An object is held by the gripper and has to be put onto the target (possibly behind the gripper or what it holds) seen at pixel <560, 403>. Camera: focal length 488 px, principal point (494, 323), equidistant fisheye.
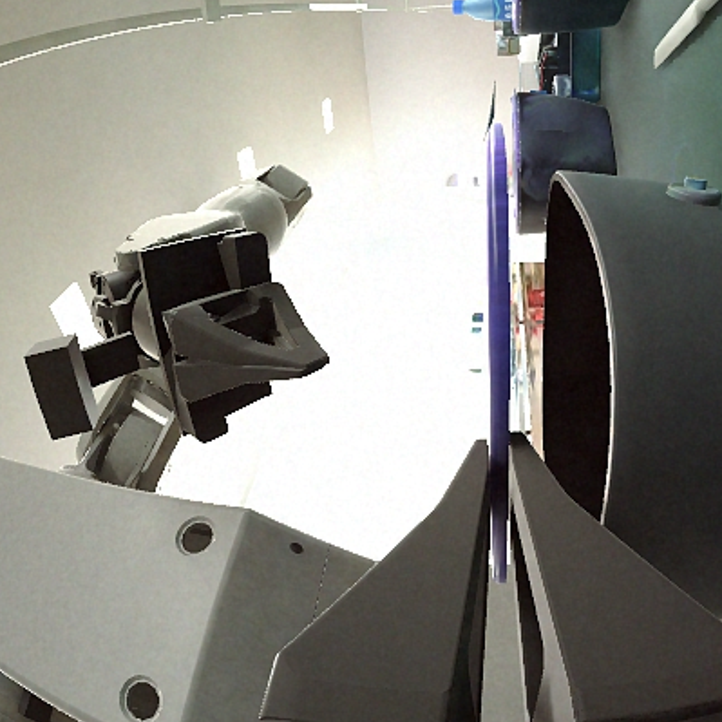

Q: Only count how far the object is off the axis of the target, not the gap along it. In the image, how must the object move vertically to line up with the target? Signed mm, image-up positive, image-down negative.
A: -21.9 mm
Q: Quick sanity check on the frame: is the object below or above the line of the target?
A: Above
